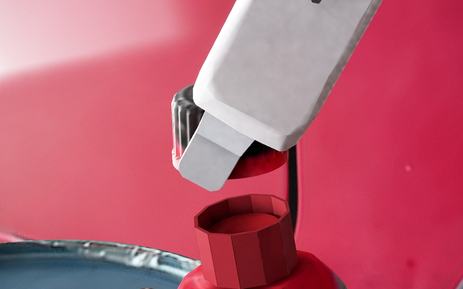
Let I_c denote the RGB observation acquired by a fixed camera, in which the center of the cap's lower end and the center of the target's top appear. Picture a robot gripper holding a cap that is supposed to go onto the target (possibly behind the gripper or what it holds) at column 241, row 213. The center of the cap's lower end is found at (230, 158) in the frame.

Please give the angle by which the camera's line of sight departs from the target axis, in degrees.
67

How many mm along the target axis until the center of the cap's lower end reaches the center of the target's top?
23.1 mm

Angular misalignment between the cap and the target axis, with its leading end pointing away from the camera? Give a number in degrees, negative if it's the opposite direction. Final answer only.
0

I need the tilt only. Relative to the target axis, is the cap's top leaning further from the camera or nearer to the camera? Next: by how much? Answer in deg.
0°

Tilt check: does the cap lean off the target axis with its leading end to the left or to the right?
left

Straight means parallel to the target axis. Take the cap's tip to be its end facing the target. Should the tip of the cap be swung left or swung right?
It should be swung right.

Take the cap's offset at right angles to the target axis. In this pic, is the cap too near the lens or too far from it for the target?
Too far

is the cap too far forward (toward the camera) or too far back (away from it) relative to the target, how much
too far back, 1.6 mm
